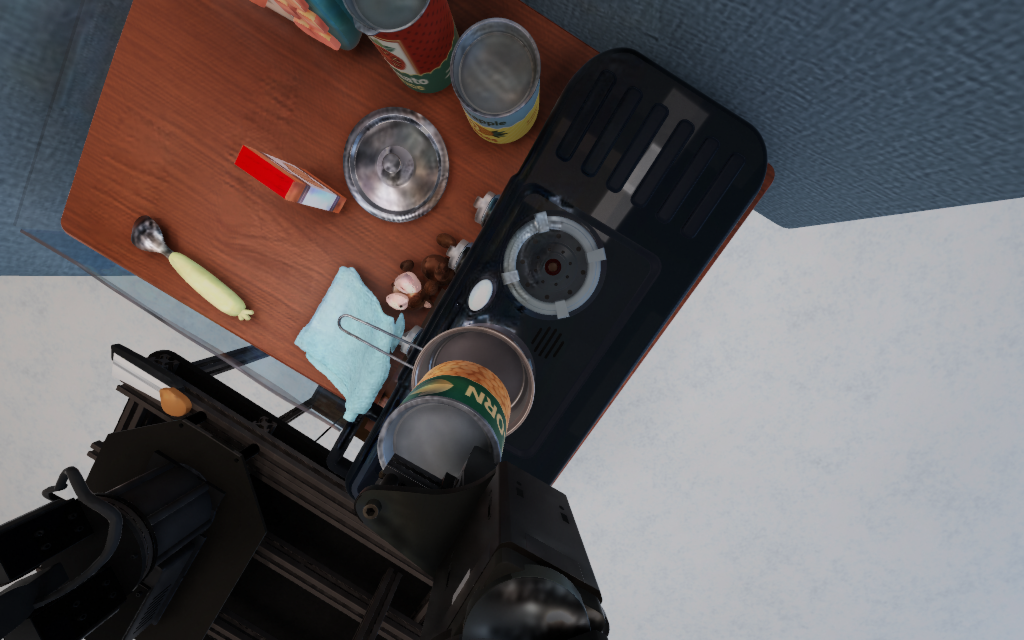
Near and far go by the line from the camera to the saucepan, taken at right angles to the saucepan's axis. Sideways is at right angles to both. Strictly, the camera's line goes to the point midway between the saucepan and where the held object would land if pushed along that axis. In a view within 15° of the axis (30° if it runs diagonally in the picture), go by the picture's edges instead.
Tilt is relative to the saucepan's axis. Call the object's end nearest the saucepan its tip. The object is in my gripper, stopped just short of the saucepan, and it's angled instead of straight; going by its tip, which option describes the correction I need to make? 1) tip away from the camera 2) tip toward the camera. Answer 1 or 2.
1

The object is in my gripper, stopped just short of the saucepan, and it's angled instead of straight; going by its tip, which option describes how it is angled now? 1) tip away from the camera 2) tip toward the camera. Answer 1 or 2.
2
